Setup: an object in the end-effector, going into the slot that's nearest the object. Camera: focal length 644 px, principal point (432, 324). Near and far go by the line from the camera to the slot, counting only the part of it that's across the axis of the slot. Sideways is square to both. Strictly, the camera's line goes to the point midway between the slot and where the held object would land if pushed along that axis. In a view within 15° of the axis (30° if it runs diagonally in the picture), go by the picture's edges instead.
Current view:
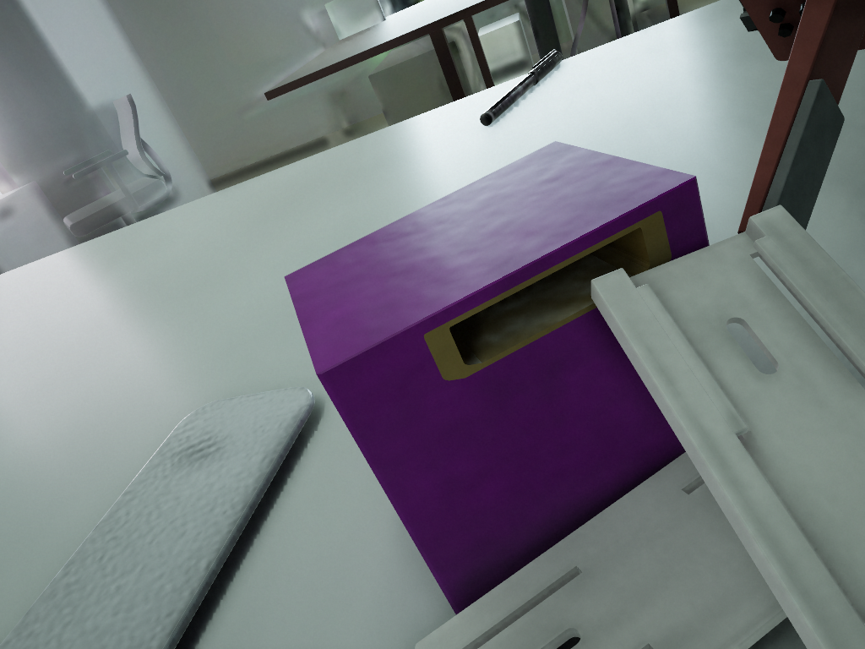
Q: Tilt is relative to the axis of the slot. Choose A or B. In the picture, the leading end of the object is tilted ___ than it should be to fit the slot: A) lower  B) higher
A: B

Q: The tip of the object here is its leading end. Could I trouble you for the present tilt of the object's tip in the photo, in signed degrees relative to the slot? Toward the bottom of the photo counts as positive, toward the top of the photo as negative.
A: -23°

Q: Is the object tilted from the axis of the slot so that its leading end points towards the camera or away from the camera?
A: Towards

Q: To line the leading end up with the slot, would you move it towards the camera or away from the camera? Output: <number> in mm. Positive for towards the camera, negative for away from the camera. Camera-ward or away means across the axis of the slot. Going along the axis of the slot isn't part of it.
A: 18

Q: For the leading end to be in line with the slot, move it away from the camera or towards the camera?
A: Towards

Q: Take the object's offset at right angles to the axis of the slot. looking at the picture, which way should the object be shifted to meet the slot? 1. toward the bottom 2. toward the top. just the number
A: 1

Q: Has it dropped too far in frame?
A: No

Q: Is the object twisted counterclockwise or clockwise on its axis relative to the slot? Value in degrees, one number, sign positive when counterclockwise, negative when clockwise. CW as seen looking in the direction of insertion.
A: -1
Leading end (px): (684, 251)
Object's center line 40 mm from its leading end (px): (813, 419)
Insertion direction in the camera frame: [-0.30, -0.37, 0.88]
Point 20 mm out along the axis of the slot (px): (608, 336)
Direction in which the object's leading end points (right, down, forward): [-0.31, -0.75, 0.58]
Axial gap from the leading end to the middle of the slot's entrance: 5 mm
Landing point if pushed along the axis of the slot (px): (669, 245)
